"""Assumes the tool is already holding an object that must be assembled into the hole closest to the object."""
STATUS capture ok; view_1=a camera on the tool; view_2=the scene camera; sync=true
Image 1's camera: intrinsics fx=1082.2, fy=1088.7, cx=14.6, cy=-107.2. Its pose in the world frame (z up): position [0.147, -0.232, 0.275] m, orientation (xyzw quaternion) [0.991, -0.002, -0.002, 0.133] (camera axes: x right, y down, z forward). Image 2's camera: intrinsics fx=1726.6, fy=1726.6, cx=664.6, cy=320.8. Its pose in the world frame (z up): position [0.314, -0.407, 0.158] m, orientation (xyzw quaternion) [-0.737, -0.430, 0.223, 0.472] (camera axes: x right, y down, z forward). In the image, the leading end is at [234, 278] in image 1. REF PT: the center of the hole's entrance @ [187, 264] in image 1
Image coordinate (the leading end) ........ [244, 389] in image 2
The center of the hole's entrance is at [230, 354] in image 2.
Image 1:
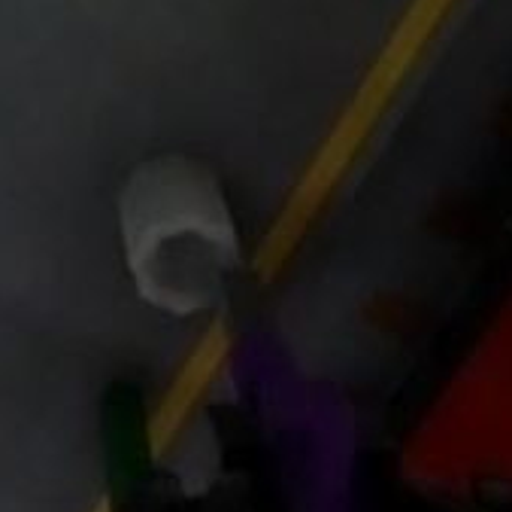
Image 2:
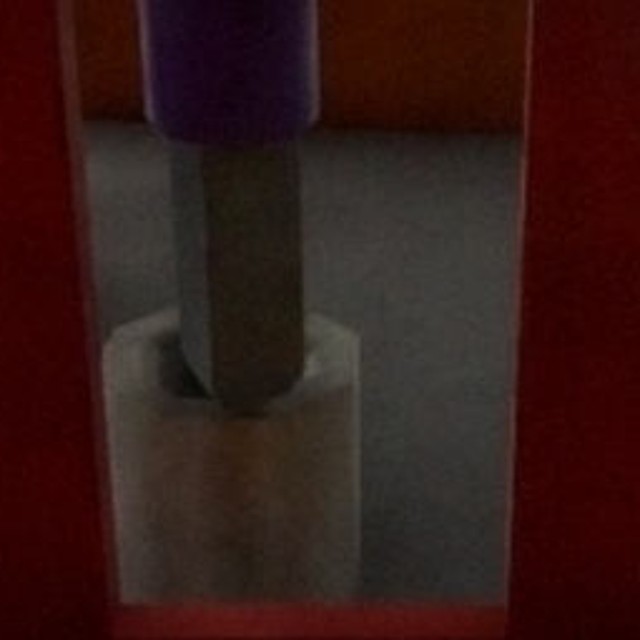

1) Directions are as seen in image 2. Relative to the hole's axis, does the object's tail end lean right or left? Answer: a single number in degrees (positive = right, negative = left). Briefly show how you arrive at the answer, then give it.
Leading end at [244, 389]
30 mm back along its center line: [230, 46]
If it were straight, that would be at [230, 47]
The difference has a component of 0.7 px left
At about 13.53 px/mm, that's 0.7 / 13.53 = 0.1 mm
Its tail end leans asin(0.1 / 30) = 0° that way
Answer: 0
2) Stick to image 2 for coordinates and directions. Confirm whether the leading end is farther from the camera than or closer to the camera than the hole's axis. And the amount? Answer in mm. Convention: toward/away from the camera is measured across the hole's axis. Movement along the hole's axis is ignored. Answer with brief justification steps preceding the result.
Image 2: leading end at [244, 389], hole at [230, 354]
Image 1: leading end at [234, 278], hole at [187, 264]
Let g be the gap along the axis, d the offset away from image 2's camera, and s the offset to the right in image 2
s ≈ 1.1 mm
In image 2 it looks -3.1 mm out along the axis: 0.88 g + 0.48 d = -3.1
In image 1 it looks 8.7 mm across the axis (right is positive): -0.84 d + 0.55 s = 8.7
Solving: g = 1.7 mm, d = -9.6 mm
Answer: 9.6 mm closer
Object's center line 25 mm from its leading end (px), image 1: [260, 363]
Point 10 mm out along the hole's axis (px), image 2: [225, 252]
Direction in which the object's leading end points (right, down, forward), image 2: [-0.07, 0.89, 0.45]
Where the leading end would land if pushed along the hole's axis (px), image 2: [245, 407]
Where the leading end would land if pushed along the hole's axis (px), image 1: [233, 273]
